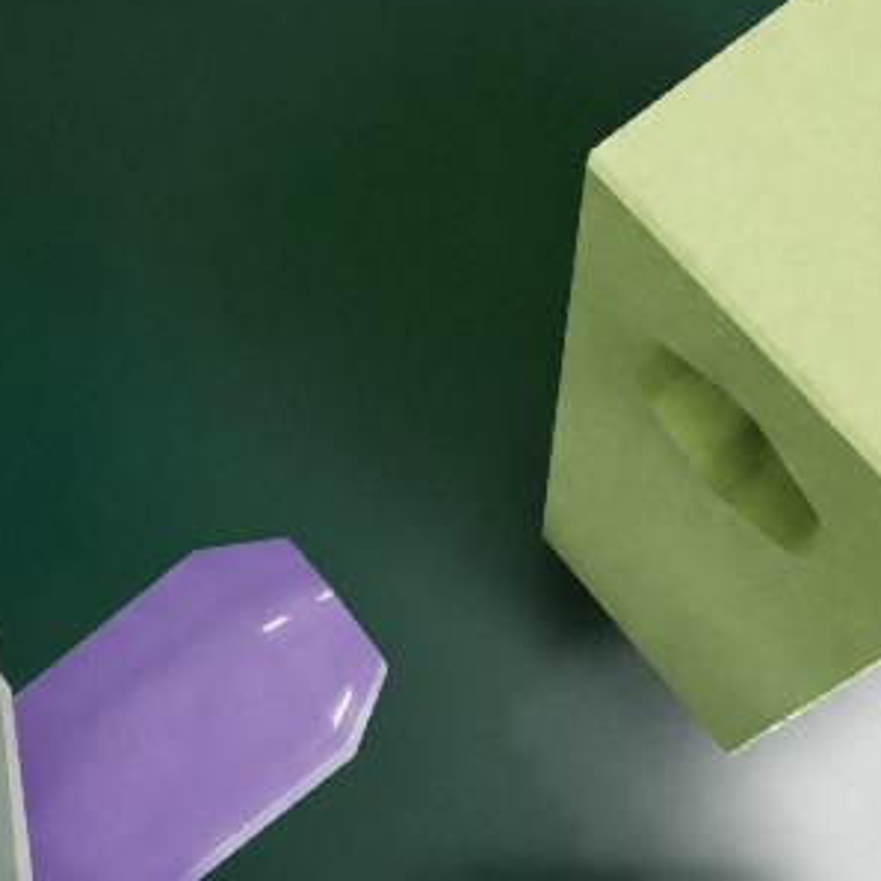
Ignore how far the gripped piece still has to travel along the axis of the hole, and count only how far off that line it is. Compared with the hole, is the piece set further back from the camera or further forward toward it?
Further back
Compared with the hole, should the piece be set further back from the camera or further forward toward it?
Further forward
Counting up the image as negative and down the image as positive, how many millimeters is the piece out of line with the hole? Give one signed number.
-7 mm
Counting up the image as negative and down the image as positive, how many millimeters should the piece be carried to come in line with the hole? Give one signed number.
+7 mm
